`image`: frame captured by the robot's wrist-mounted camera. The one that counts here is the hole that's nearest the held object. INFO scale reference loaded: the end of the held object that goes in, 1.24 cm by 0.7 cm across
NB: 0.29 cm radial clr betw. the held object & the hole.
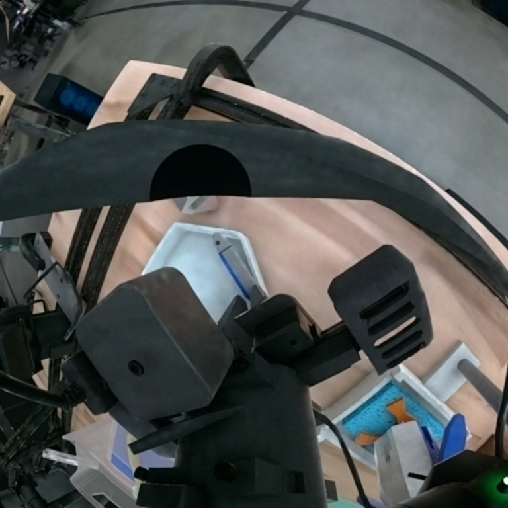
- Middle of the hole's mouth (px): (198, 201)
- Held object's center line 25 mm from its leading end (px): (231, 260)
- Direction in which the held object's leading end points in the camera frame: [-0.54, -0.84, 0.04]
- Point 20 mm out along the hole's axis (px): (212, 221)
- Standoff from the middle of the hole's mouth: 28.1 mm
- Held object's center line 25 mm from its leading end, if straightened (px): (233, 259)
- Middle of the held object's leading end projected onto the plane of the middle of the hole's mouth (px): (196, 206)
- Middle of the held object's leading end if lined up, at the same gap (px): (217, 229)

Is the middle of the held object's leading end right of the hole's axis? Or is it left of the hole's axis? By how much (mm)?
3.8 mm left

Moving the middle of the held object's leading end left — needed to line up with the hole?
No

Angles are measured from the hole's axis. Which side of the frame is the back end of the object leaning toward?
Left

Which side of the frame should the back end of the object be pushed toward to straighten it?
Right

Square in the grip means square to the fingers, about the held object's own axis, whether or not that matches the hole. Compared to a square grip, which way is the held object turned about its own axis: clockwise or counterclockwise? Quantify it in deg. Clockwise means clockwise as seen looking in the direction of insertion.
Unclear from this view: probably between 9° clockwise and 21° counterclockwise. I'd look again from closer, or from another side.

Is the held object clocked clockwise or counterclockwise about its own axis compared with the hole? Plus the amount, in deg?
Unclear from this view: probably between 20° clockwise and 10° counterclockwise. I'd look again from closer, or from another side.

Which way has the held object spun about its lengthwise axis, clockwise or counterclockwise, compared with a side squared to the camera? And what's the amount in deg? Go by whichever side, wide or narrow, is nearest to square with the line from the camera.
Can't tell exactly from this view: somewhere between 6° clockwise and 24° counterclockwise. I'd look again from closer, or from another side.

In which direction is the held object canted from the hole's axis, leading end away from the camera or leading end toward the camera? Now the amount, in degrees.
7° toward

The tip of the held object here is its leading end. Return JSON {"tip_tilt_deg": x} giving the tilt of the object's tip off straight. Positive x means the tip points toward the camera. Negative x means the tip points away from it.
{"tip_tilt_deg": 7}
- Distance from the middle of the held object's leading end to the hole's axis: 6.2 mm
